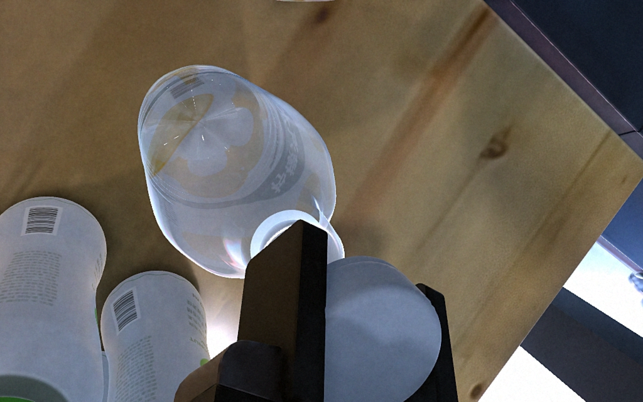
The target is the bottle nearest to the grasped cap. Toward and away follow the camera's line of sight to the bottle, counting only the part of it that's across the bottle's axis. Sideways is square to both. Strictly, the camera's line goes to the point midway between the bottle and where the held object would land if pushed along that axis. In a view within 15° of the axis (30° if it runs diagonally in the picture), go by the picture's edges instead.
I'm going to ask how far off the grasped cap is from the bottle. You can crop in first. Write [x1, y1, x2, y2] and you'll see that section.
[100, 112, 390, 402]
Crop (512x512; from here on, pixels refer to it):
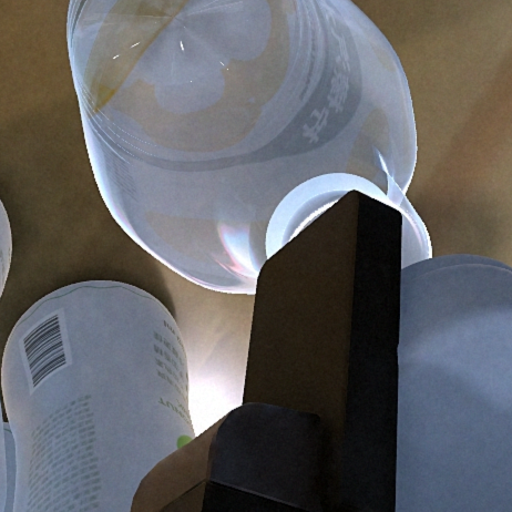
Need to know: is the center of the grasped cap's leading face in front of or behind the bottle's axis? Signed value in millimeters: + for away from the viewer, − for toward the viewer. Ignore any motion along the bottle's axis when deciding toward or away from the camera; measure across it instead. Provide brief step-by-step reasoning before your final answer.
Leading end at [441, 365], bottle at [354, 267]
Gap along the axis ≈ 29.0 mm
Pushed straight on, it lands at [369, 269]
Its miss has a component of 10.1 px away from the viewer
Scale that way ≈ 5.85 px/mm
Offset = 10.1 / 5.85 = 1.7 mm
Answer: 1.7
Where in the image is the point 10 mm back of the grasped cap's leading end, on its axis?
[473, 406]
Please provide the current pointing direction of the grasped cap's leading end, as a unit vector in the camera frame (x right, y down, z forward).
[-0.33, -0.29, 0.90]
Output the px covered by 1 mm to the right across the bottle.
6.8
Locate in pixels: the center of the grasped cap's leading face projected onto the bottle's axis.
[424, 363]
